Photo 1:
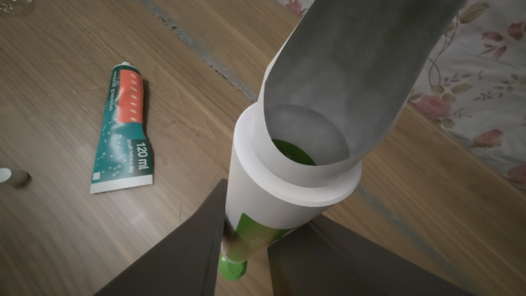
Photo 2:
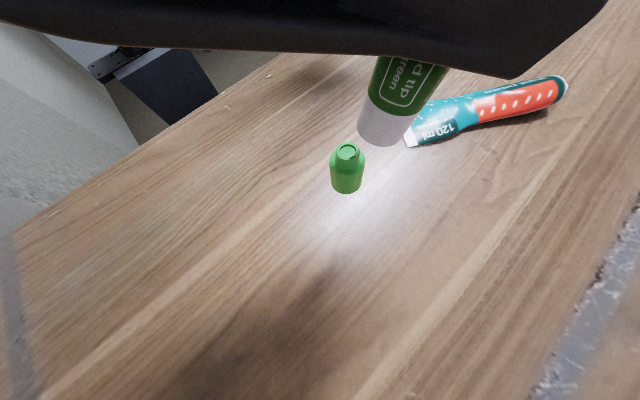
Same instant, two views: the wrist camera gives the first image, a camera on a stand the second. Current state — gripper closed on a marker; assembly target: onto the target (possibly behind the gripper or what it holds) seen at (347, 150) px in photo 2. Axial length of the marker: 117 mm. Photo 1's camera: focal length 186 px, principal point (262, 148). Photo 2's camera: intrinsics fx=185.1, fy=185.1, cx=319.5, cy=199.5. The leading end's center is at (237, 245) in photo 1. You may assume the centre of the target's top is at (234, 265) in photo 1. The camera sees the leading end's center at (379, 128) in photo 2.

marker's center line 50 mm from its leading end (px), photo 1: (251, 221)
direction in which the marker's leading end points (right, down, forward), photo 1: [-0.20, 0.57, 0.80]
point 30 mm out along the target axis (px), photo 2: (351, 85)
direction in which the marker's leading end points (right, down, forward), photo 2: [-0.07, 0.38, 0.92]
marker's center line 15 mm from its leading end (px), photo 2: (397, 91)
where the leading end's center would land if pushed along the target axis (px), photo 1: (235, 244)
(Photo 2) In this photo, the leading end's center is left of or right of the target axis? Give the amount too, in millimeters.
right, 11 mm
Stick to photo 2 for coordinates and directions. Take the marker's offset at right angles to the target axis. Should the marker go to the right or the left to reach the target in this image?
The left
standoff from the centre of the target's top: 12 mm
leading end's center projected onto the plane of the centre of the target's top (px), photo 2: (373, 150)
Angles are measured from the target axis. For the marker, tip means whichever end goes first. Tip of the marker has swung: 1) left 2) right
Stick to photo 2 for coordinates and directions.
1
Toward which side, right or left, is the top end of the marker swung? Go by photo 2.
right
